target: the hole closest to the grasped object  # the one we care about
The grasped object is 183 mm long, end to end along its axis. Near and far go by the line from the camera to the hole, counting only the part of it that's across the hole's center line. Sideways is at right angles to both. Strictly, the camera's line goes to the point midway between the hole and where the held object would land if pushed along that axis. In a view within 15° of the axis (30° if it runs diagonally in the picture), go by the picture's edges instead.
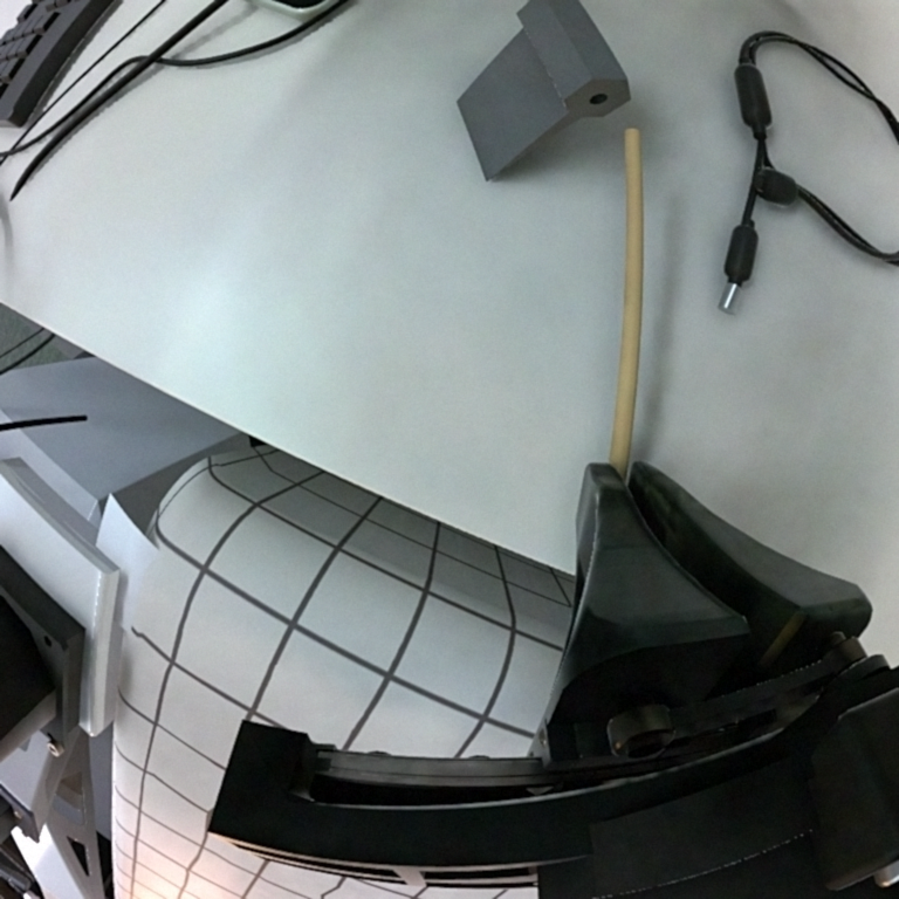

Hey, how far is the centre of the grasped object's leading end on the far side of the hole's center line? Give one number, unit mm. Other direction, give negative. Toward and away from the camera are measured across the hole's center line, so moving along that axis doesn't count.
+7.8
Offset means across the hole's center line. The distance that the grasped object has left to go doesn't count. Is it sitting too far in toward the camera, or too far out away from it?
Too far out away from it
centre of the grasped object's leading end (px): (632, 132)
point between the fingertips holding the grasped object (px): (612, 489)
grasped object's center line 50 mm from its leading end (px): (632, 305)
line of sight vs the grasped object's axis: 62°
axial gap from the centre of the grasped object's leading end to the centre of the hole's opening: 9.2 mm
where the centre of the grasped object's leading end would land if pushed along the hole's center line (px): (619, 106)
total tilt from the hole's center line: 20°
